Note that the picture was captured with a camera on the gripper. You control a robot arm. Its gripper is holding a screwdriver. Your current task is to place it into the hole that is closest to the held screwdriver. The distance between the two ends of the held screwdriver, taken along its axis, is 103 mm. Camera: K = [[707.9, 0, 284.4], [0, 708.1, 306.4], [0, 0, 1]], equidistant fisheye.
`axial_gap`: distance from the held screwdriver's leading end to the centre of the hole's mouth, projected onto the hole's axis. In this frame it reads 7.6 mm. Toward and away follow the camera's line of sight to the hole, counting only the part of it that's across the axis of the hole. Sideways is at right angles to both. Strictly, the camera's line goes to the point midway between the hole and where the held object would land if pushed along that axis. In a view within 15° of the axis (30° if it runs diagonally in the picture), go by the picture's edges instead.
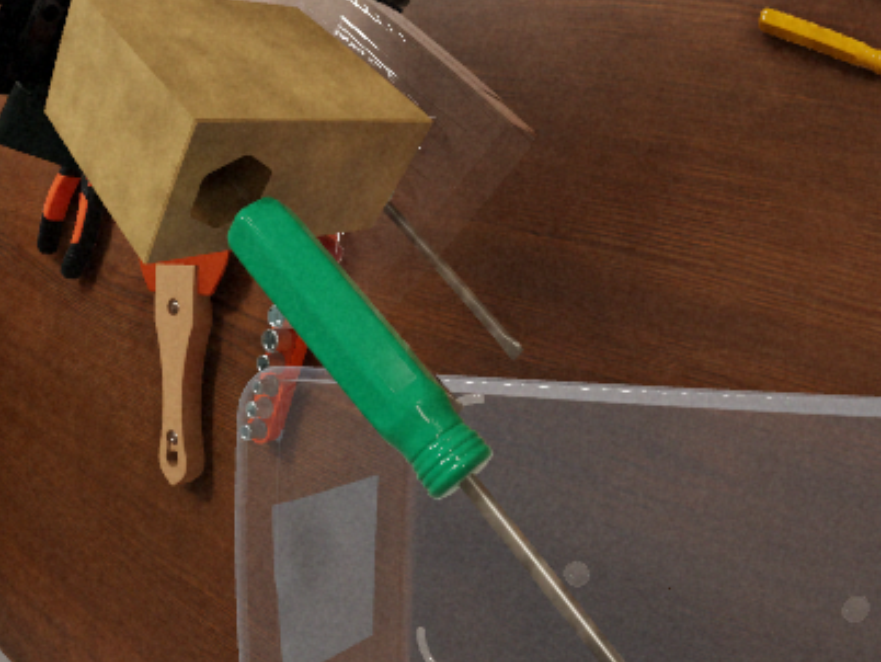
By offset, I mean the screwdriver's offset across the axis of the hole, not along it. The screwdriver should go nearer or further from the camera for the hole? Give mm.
Further, 1.8 mm.
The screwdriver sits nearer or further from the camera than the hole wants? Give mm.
Nearer, 1.8 mm.
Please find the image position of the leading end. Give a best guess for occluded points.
(251, 217)
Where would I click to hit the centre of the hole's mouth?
(231, 192)
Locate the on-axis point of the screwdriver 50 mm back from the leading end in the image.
(454, 464)
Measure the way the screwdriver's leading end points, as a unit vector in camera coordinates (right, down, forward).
[-0.56, -0.71, 0.44]
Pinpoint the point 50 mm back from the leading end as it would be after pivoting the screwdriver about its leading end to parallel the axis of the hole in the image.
(454, 463)
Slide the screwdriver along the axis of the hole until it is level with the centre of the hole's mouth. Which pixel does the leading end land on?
(227, 188)
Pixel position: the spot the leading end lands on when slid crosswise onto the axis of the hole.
(255, 221)
